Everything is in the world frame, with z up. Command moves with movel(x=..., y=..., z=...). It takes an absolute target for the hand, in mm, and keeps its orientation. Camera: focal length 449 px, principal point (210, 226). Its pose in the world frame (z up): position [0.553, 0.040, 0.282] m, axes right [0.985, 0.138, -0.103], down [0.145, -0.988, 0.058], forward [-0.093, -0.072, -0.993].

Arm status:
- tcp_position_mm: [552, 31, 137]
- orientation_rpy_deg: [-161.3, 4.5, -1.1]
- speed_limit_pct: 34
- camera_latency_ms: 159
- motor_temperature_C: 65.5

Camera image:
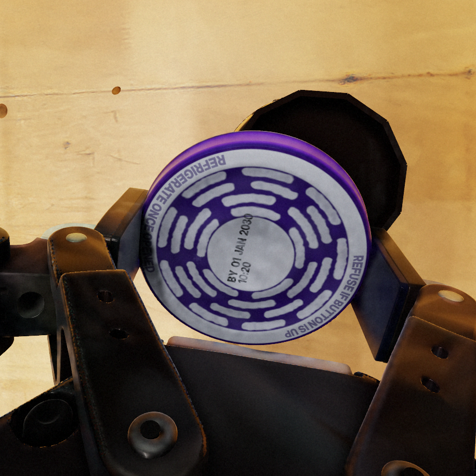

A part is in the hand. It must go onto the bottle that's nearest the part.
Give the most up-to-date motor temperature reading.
65.5 C
